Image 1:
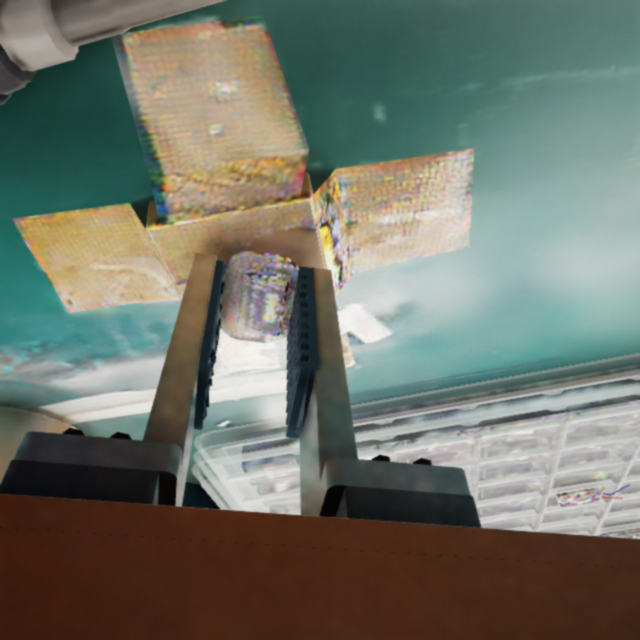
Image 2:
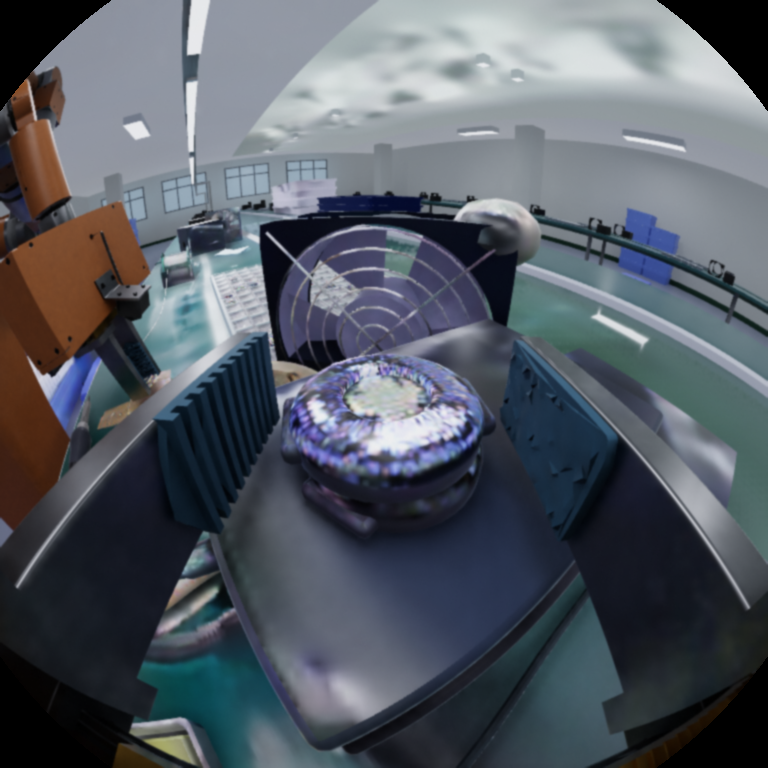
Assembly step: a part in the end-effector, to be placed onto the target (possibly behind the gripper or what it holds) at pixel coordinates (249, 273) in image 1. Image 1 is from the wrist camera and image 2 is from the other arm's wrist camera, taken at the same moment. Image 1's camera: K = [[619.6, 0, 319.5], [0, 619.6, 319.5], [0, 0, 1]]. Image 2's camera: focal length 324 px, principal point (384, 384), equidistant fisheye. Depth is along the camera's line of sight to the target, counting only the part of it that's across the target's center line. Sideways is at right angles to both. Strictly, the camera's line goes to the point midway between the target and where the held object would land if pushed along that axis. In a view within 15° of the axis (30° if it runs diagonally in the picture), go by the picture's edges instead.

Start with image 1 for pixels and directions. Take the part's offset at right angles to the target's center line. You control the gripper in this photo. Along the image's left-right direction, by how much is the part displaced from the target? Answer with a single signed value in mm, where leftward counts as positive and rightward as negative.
-2 mm

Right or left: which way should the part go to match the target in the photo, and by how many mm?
Left, 2 mm

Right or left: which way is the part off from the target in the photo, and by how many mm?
Right, 2 mm

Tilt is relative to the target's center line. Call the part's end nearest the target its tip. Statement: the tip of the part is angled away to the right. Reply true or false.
true

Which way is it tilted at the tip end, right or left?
right

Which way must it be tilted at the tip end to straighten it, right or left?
left

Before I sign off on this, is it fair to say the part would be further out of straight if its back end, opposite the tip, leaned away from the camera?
No
